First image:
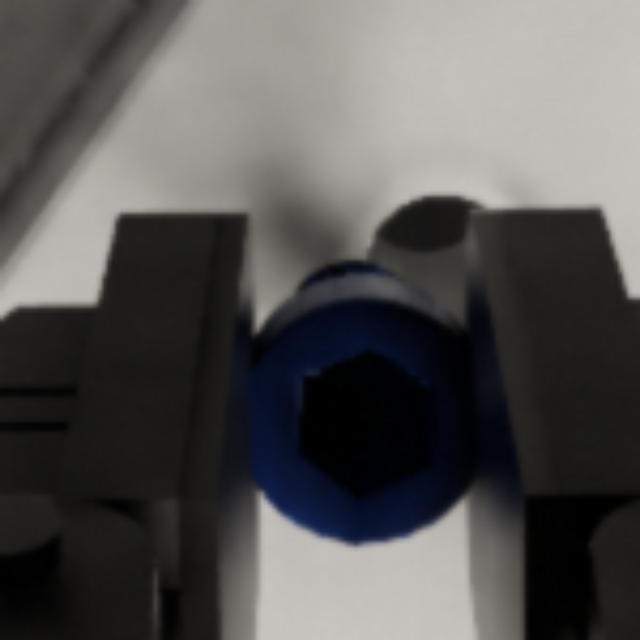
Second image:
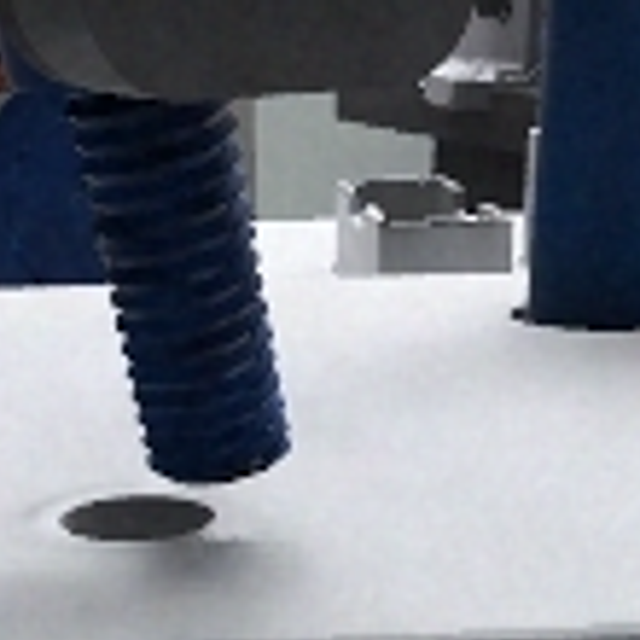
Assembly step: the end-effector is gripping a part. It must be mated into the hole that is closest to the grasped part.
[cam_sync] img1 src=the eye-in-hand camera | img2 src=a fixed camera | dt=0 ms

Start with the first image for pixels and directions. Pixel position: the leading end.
[352, 327]

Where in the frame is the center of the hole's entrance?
[441, 266]

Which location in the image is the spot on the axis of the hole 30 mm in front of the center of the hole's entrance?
[484, 477]

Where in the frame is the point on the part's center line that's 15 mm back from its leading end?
[358, 374]

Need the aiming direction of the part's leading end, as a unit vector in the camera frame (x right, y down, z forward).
[-0.02, -0.12, 0.99]

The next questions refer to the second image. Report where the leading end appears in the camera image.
[219, 456]

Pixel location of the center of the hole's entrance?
[136, 516]

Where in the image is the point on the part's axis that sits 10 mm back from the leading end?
[182, 273]

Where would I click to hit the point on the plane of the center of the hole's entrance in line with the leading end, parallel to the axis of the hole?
[222, 529]

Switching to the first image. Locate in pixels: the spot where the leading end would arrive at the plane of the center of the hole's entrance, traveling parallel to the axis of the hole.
[349, 301]

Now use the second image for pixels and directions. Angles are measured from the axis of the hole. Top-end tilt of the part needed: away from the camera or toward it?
The top end needs tilting 8° away from the camera.

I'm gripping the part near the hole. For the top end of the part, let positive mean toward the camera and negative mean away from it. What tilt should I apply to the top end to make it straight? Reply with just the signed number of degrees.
-8

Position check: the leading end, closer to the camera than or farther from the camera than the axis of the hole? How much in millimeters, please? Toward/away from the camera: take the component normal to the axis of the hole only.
3.3 mm closer

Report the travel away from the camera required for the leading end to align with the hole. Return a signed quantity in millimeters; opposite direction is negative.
+3.3
